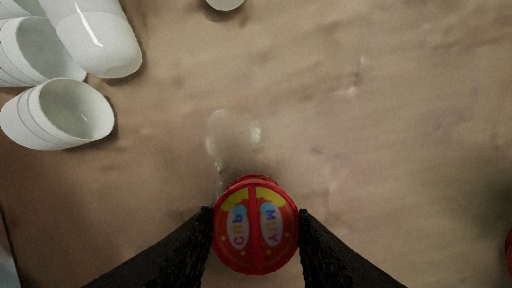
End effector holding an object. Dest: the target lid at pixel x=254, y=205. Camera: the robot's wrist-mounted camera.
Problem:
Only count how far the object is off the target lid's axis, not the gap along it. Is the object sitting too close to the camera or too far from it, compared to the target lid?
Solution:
Too close
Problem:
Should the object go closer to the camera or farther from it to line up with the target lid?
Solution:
Farther
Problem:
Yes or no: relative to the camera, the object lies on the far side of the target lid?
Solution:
No
